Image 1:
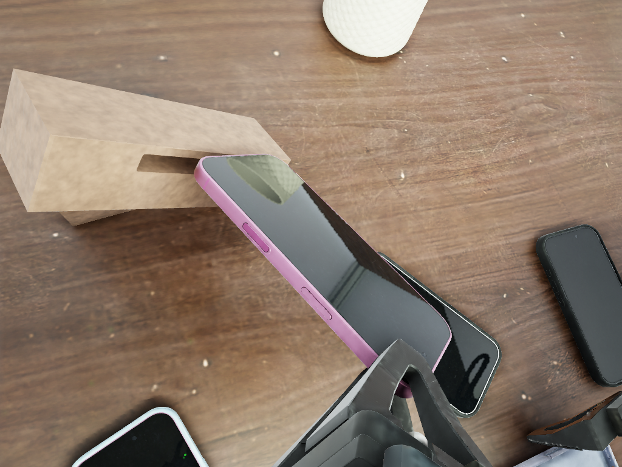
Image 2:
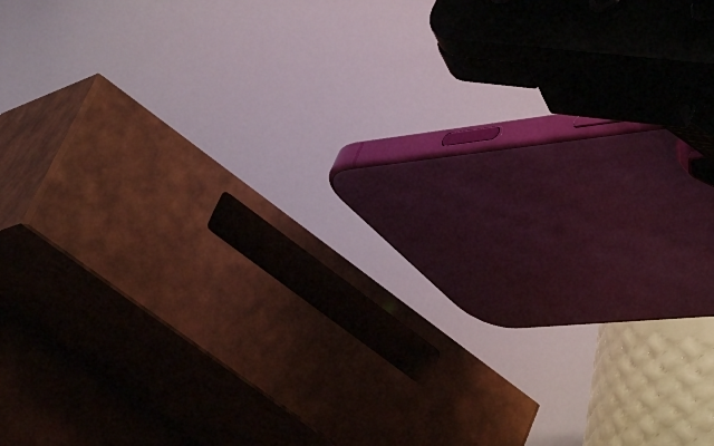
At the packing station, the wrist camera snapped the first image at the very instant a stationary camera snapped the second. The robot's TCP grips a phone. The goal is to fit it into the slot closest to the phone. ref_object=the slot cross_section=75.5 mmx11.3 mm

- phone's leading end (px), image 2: [403, 241]
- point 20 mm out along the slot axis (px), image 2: [375, 279]
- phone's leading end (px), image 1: [235, 159]
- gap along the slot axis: 13.3 mm
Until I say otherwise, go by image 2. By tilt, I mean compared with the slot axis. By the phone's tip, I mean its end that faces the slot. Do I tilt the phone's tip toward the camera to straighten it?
No.
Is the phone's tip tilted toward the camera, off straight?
Yes.
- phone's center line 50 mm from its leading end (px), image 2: [553, 226]
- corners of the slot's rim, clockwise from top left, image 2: [223, 189], [441, 352], [426, 389], [205, 227]
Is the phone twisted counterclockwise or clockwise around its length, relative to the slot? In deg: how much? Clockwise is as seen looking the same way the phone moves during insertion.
0°
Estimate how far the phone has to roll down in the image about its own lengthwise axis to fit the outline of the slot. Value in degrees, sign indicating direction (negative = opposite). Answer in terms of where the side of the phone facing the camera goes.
0
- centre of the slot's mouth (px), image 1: [200, 166]
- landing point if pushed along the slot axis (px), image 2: [371, 250]
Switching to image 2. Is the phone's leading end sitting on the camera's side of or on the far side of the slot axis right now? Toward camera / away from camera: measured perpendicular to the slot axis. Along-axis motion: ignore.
far side
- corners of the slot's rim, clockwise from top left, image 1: [143, 153], [252, 163], [244, 176], [135, 171]
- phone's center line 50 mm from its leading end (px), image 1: [295, 221]
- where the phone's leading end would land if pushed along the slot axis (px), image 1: [223, 144]
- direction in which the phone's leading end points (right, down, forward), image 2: [-0.70, 0.08, 0.71]
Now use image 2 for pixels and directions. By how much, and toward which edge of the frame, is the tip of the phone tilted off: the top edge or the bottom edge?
6° toward the top edge
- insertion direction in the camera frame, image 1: [-0.59, -0.71, 0.38]
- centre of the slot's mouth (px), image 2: [327, 291]
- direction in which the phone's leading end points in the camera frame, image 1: [-0.68, -0.69, 0.25]
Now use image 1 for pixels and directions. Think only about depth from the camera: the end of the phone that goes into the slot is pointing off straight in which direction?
Toward the camera
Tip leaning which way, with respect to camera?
Toward the camera.
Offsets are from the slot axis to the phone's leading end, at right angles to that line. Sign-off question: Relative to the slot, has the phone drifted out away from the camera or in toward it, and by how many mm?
In toward the camera, 4.4 mm
